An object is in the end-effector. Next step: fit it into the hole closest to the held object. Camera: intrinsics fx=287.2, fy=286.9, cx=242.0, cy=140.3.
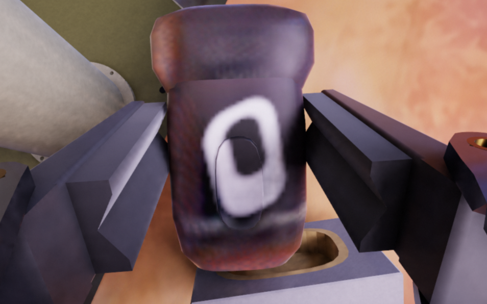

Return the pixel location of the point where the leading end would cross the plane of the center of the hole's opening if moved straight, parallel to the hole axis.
(242,265)
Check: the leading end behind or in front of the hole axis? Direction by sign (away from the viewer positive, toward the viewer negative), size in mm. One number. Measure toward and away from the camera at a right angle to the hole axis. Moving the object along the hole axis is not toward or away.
-6.1
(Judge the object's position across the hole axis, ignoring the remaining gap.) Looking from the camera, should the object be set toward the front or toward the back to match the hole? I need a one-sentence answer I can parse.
It should be set toward the back.
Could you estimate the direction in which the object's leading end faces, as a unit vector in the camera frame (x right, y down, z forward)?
[0.04, 0.99, 0.10]
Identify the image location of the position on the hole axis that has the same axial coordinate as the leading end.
(278,247)
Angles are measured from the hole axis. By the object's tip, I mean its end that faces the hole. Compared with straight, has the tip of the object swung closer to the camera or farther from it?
closer
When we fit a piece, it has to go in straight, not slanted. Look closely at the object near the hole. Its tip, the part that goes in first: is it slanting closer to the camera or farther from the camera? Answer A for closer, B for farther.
A
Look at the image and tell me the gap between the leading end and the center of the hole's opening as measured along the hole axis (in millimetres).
1.5 mm
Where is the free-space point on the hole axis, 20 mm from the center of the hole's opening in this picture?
(273,204)
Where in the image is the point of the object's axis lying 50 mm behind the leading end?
(236,128)
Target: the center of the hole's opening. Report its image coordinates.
(278,251)
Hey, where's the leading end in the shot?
(242,261)
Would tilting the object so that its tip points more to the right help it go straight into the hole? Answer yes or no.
yes
